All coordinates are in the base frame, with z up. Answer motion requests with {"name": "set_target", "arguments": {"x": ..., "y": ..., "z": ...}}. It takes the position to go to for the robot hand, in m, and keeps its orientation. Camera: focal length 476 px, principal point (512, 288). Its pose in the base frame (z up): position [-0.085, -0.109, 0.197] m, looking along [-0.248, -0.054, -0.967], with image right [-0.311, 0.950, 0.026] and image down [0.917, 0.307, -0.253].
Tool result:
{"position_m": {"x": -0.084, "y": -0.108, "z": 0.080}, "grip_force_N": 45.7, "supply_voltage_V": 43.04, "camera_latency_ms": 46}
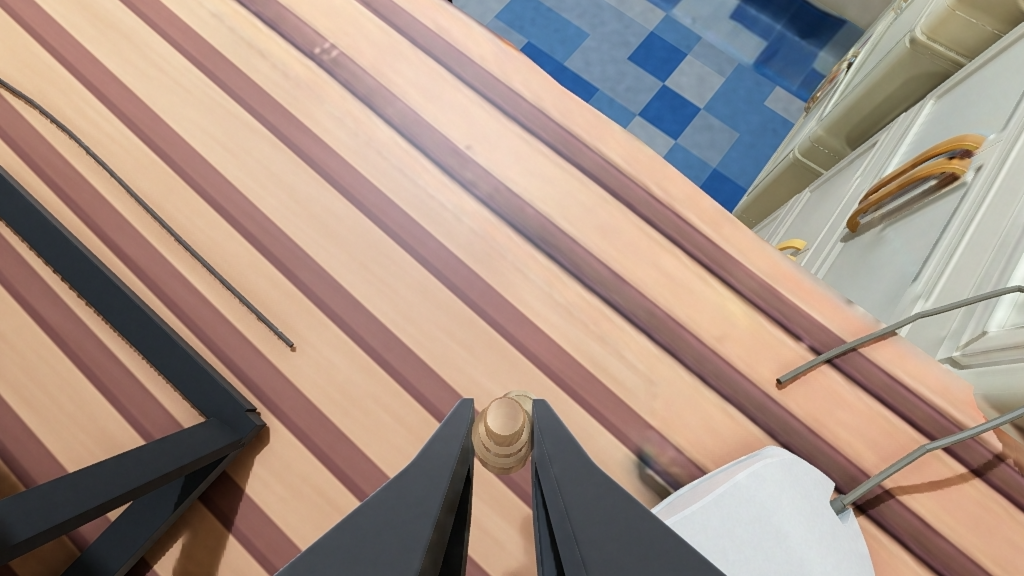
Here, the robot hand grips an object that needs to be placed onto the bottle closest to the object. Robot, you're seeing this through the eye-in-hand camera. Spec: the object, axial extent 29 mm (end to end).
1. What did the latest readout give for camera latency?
46 ms
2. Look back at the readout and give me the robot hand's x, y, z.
{"x": -0.084, "y": -0.108, "z": 0.080}
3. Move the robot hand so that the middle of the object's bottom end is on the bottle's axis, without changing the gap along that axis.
{"name": "set_target", "arguments": {"x": -0.092, "y": -0.106, "z": 0.080}}
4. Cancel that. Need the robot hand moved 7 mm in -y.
{"name": "set_target", "arguments": {"x": -0.084, "y": -0.115, "z": 0.080}}
